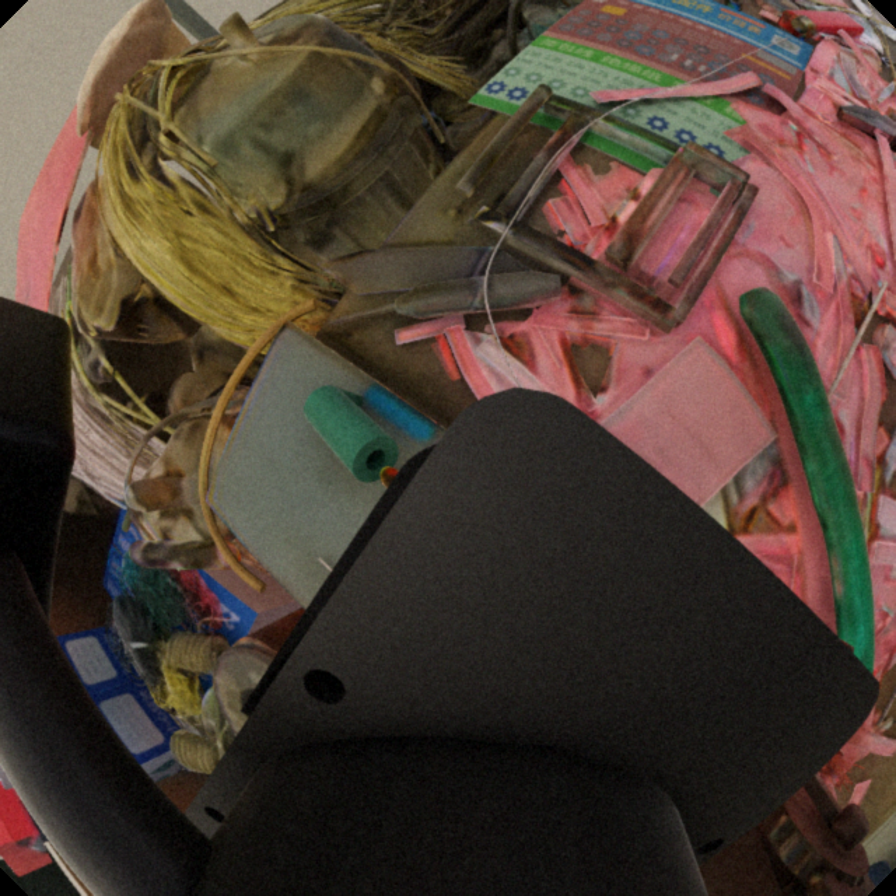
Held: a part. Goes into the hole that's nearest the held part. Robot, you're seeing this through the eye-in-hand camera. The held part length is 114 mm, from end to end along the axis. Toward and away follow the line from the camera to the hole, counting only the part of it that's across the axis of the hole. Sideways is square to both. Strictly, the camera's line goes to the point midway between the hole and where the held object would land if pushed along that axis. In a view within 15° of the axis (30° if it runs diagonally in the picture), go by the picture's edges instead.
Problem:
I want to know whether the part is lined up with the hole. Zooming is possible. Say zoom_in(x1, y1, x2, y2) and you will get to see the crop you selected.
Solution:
zoom_in(340, 390, 480, 530)
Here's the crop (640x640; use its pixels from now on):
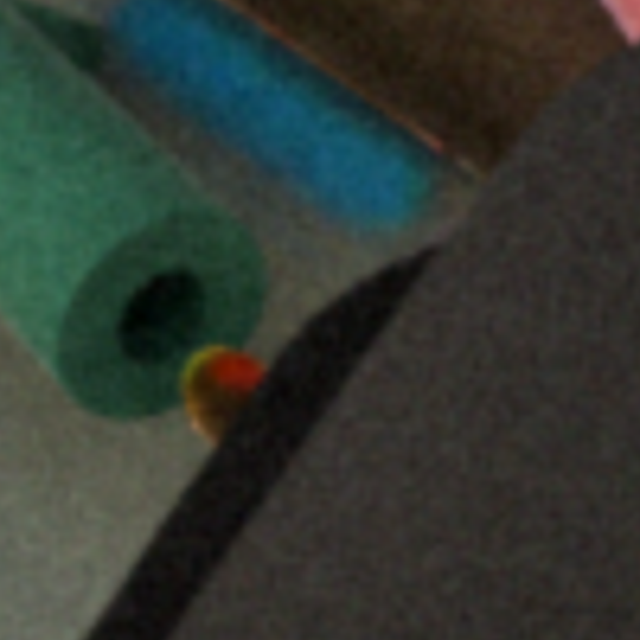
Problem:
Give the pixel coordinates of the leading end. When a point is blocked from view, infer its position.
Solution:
(207,371)
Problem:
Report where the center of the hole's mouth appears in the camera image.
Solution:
(164,318)
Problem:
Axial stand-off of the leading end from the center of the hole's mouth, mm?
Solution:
4 mm
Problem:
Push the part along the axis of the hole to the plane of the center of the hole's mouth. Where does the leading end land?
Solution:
(184,347)
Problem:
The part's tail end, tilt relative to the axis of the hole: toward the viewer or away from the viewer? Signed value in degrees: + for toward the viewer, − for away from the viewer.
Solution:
-1
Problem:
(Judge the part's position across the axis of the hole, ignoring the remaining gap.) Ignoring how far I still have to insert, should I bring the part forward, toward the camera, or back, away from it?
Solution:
I should bring it forward.
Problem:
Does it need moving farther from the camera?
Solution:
No.
